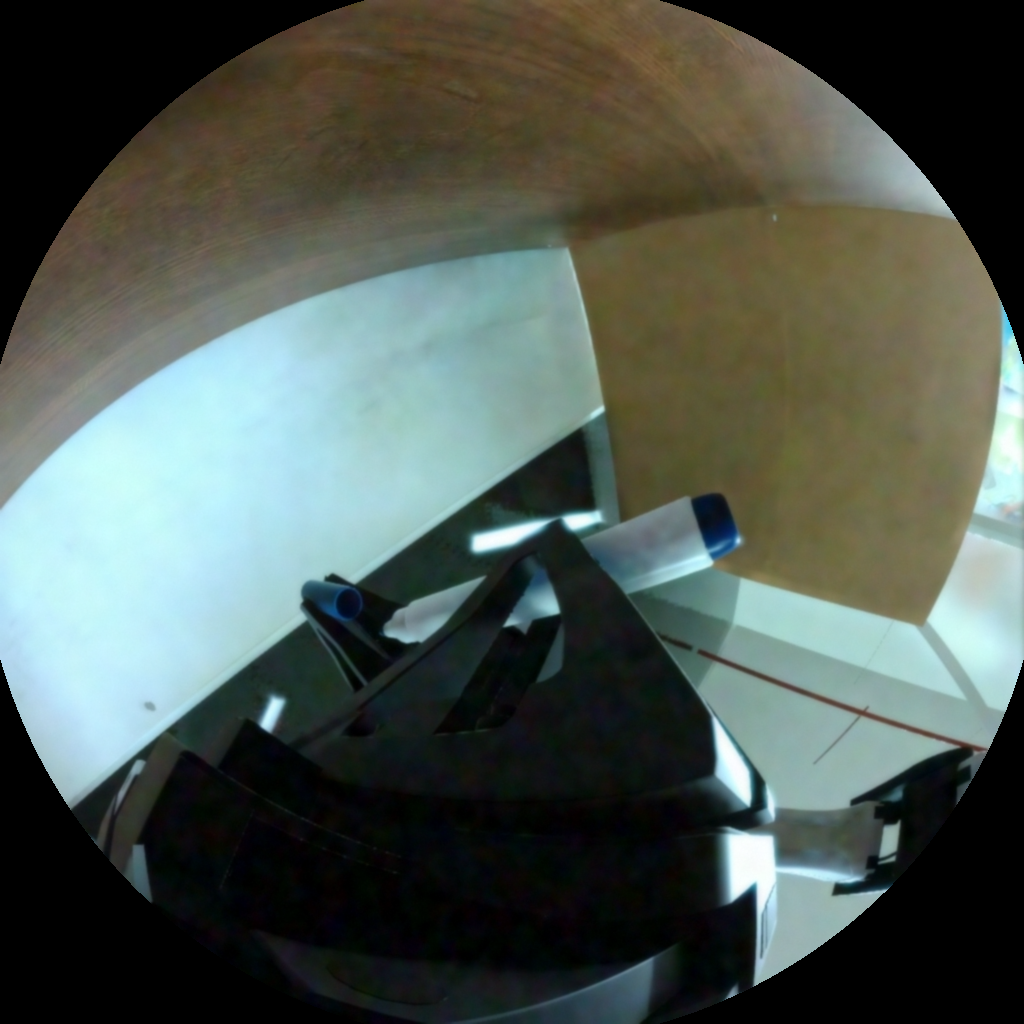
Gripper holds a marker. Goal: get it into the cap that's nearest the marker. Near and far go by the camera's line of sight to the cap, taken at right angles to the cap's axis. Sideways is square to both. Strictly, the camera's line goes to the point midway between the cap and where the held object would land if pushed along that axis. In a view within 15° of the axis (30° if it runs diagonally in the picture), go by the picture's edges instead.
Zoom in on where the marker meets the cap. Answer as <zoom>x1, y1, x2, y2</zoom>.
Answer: <zoom>300, 550, 430, 680</zoom>
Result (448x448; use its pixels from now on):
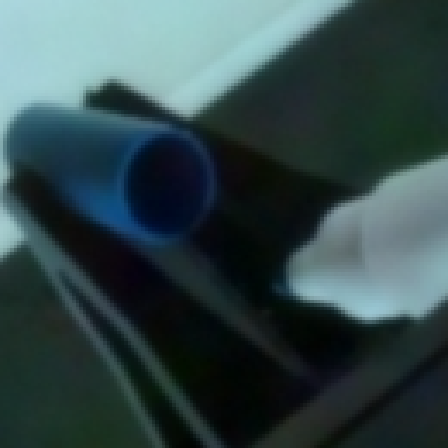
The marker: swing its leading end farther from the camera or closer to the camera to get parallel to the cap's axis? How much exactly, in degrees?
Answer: 8° closer
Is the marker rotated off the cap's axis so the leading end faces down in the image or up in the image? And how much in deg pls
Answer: 17° down
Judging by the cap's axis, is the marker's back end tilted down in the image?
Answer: No
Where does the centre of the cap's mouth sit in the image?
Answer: (167, 185)
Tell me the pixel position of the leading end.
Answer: (278, 282)
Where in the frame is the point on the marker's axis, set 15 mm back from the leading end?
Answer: (351, 264)
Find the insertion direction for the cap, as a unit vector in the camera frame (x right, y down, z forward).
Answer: [-0.84, 0.04, 0.55]
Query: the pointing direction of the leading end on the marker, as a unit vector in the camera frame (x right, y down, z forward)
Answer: [-0.78, 0.36, 0.51]
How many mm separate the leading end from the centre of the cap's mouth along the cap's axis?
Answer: 23.7 mm
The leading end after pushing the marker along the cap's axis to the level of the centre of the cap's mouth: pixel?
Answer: (172, 246)
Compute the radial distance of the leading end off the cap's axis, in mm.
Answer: 8.3
